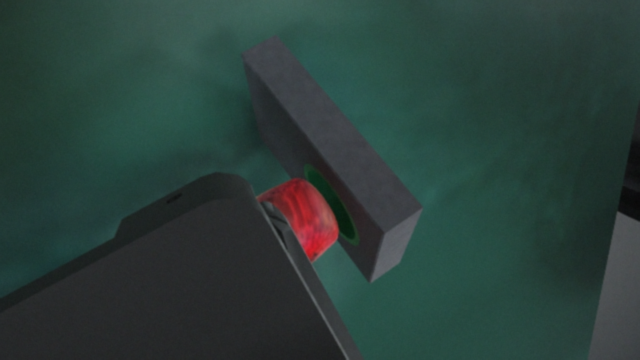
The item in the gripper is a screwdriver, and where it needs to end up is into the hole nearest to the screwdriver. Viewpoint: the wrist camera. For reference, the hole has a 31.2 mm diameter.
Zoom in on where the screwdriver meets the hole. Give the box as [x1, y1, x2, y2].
[250, 110, 420, 280]
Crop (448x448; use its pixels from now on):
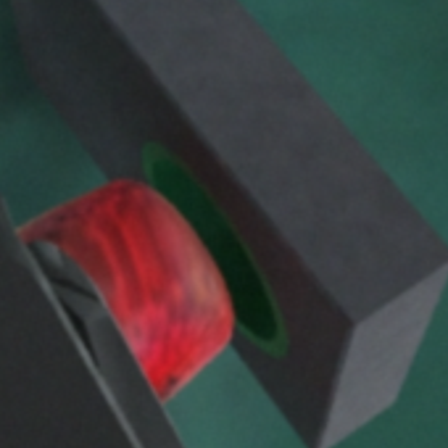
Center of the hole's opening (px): (212, 250)
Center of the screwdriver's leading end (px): (181, 254)
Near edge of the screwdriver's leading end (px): (206, 237)
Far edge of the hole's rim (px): (192, 262)
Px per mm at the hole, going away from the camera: 1.6
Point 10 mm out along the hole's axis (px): (155, 286)
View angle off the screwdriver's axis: 73°
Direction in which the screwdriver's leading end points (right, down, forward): [0.79, -0.52, 0.32]
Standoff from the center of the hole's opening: 7.4 mm
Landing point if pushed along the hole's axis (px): (226, 226)
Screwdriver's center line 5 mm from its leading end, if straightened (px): (151, 274)
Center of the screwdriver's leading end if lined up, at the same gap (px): (170, 277)
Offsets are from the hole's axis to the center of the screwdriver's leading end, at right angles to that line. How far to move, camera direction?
14.7 mm away from the camera.
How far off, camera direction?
14.7 mm too close to the camera.
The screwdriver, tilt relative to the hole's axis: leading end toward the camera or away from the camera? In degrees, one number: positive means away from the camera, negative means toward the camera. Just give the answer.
5
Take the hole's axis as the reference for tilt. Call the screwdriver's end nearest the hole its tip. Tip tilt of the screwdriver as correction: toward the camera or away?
As correction, the tip should be tilted 5° toward the camera.
